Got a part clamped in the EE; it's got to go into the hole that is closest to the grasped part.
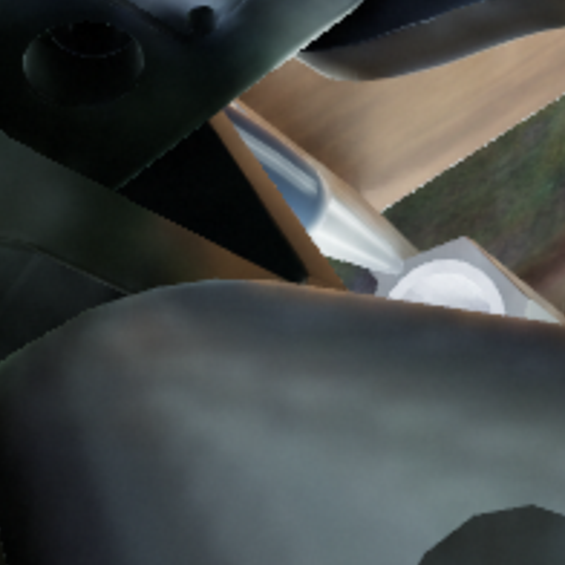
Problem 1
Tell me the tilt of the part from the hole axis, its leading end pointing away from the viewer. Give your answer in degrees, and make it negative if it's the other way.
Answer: -11
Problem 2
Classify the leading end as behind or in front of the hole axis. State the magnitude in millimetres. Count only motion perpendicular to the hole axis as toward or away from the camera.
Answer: Behind, 3.9 mm
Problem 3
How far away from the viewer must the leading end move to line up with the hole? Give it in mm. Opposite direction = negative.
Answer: -3.9
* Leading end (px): (401, 269)
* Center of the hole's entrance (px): (438, 332)
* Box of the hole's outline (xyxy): [387, 272, 493, 395]
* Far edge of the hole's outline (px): (397, 302)
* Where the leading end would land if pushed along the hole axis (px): (428, 289)
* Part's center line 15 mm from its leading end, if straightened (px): (325, 213)
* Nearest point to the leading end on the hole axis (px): (411, 312)
